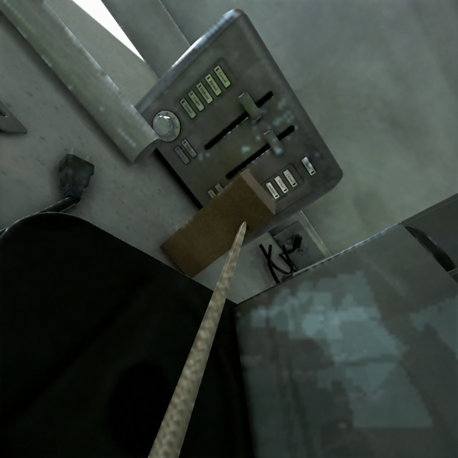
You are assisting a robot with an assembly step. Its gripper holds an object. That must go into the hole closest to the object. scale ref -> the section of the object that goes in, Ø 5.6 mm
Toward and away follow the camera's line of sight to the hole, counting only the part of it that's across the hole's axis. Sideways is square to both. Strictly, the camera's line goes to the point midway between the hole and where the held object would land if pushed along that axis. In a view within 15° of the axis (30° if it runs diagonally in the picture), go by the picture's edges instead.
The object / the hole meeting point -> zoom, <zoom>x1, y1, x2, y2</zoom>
<zoom>200, 180, 300, 280</zoom>
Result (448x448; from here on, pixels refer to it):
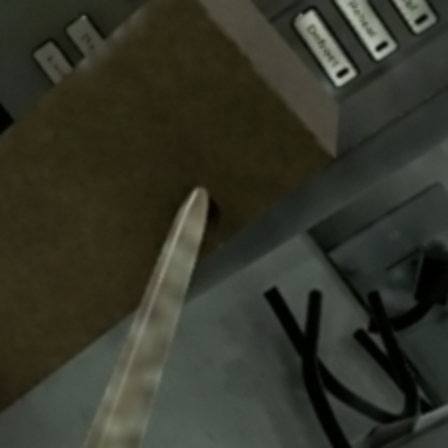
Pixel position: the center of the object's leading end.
(200, 192)
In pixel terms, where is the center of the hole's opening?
(199, 214)
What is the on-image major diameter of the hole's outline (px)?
42
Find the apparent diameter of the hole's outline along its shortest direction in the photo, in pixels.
39
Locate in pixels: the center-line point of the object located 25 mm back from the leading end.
(183, 240)
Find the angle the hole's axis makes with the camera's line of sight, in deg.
21.2
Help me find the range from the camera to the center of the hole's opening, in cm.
21.8 cm
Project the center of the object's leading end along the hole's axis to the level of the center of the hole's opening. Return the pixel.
(209, 173)
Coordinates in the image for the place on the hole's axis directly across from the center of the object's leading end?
(190, 235)
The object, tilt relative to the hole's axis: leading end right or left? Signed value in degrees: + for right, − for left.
-1.5
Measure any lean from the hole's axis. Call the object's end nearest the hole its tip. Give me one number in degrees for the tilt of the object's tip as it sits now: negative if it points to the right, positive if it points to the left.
+1.5°
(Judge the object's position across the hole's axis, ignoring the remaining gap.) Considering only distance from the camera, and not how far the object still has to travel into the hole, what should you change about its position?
Move it farther from the camera
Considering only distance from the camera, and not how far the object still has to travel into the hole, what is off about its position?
It is too close to the camera
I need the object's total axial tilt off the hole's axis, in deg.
1.5
